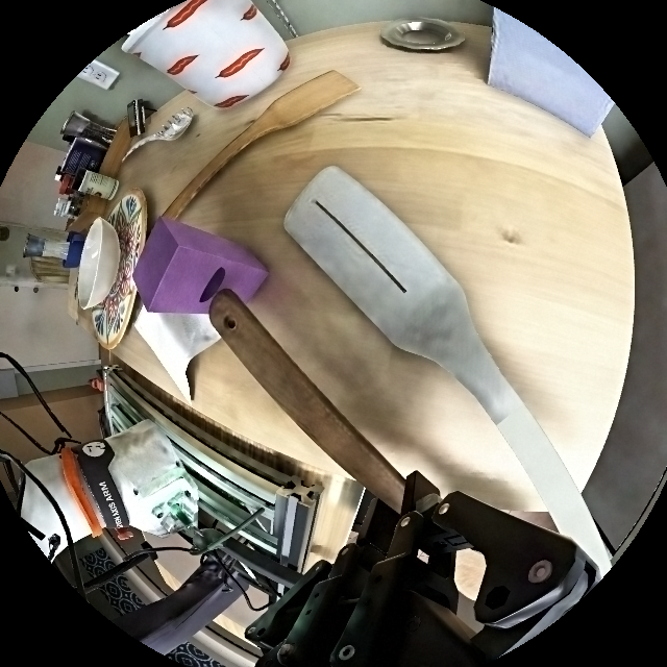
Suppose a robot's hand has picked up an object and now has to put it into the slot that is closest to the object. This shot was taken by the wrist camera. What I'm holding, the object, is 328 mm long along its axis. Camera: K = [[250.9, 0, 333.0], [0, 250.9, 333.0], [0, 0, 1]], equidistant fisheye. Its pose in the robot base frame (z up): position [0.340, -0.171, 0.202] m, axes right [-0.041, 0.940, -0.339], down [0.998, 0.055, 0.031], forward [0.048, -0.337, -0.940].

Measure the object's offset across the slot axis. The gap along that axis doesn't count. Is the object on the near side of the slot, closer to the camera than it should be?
No

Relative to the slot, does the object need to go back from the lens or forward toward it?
Forward toward the lens, 4.2 mm.

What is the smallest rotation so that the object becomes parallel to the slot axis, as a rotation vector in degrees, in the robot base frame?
[0, 0, 0]

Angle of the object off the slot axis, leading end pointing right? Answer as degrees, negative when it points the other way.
-1

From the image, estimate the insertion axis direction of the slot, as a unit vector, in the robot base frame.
[-0.65, -0.76, 0.00]

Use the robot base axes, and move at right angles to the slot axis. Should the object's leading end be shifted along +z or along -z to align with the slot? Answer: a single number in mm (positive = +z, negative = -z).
2.0

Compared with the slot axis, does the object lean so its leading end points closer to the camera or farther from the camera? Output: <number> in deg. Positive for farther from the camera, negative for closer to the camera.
0
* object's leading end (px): [217, 299]
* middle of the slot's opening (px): [213, 285]
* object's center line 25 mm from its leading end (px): [237, 324]
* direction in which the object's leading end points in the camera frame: [-0.69, -0.68, 0.22]
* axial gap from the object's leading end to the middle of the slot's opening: 8.3 mm
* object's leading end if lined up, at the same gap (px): [219, 293]
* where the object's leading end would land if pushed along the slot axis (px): [212, 291]
